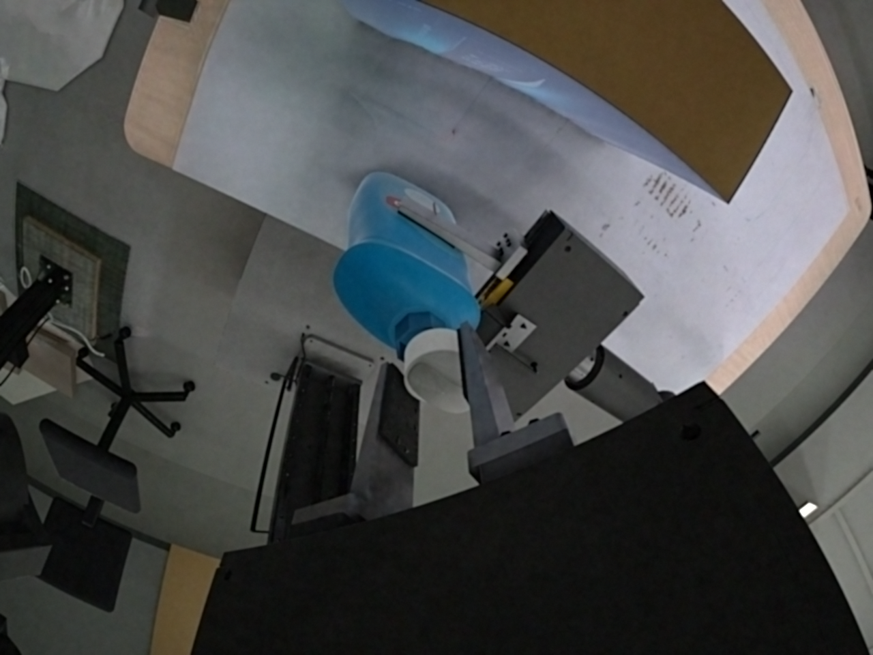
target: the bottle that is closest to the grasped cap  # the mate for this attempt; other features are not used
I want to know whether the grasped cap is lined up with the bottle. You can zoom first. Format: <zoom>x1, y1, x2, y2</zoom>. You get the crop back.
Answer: <zoom>380, 290, 510, 420</zoom>
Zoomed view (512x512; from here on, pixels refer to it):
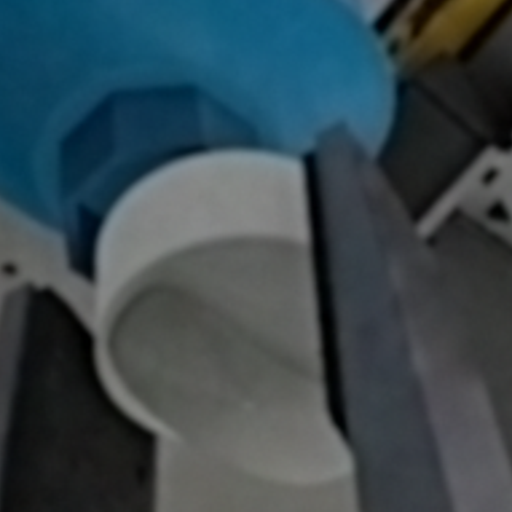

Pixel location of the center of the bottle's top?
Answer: (166, 230)

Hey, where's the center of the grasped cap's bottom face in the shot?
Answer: (230, 257)

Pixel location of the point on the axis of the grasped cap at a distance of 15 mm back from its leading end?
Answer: (241, 345)

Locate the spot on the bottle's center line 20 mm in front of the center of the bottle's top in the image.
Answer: (177, 348)

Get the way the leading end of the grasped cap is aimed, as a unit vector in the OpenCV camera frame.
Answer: [-0.08, -0.60, 0.80]

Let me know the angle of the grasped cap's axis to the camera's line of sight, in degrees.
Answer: 41

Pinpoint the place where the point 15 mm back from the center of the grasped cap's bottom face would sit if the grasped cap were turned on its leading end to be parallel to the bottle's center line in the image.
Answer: (242, 346)

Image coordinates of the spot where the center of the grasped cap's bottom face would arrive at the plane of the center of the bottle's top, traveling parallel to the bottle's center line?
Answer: (227, 234)

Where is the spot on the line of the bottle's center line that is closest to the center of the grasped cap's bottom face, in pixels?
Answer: (168, 253)

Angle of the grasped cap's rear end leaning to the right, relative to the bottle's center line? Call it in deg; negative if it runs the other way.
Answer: -1

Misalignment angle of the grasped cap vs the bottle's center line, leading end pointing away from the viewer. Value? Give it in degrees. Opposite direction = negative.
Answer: 1

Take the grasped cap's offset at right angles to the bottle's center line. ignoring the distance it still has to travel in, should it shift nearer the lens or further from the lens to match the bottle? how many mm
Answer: nearer the lens, 1.7 mm
